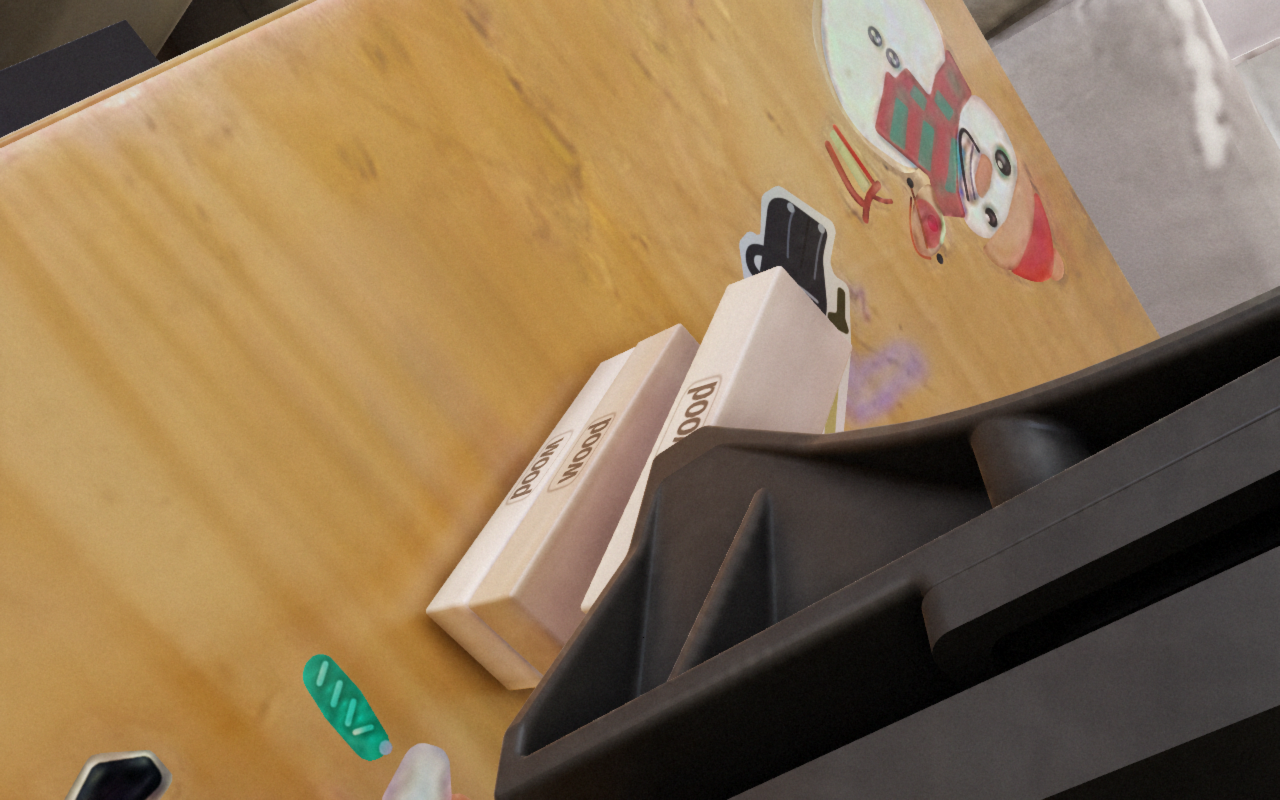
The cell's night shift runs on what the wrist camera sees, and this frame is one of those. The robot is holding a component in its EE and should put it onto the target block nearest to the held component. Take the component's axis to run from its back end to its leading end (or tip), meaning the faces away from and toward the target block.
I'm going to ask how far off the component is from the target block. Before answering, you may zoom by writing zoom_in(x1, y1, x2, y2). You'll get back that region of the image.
zoom_in(180, 20, 890, 730)
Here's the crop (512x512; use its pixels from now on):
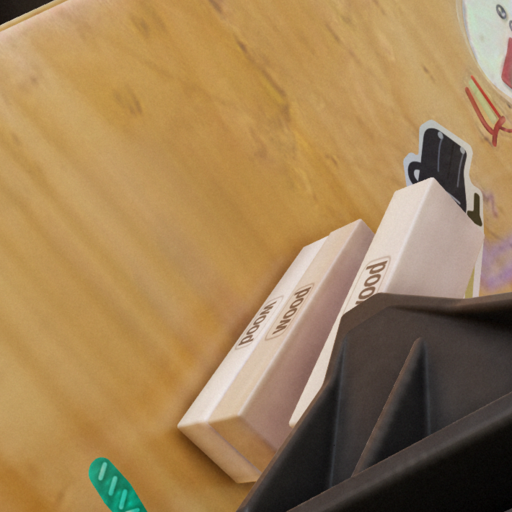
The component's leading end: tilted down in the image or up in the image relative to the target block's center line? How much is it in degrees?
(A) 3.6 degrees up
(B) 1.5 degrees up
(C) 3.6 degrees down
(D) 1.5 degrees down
A
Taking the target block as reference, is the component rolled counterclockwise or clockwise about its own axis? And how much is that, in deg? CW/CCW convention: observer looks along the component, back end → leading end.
6.7 degrees counterclockwise
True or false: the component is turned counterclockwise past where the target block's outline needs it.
True
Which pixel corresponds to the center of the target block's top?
(335, 335)
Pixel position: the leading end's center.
(376, 324)
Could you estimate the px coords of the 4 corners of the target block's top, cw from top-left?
(361, 215), (413, 274), (305, 480), (235, 415)
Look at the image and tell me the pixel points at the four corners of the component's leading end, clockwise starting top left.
(394, 190), (446, 246), (356, 480), (286, 424)
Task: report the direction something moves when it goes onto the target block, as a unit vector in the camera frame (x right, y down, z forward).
[-0.64, 0.26, 0.72]
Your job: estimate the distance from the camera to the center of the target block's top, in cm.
21.2 cm
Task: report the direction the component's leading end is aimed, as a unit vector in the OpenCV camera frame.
[-0.66, 0.20, 0.72]
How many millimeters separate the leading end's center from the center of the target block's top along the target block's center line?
16.2 mm
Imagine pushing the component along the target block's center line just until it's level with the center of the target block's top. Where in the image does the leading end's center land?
(335, 337)
